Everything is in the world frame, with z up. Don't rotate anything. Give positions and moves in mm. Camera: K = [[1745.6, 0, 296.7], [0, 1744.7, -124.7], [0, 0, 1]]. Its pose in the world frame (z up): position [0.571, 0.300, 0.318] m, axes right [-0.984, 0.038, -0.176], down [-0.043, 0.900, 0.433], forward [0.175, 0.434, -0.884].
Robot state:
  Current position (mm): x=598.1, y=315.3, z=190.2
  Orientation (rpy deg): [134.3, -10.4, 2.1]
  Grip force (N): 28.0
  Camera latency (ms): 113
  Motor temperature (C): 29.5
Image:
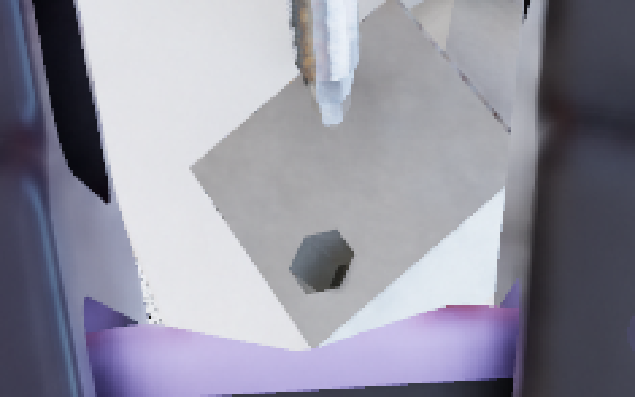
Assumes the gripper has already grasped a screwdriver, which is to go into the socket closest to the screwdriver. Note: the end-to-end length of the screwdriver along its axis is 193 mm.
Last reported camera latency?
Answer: 113 ms
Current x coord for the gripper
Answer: 598.1
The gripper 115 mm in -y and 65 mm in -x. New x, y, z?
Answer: x=533.1, y=200.3, z=190.2
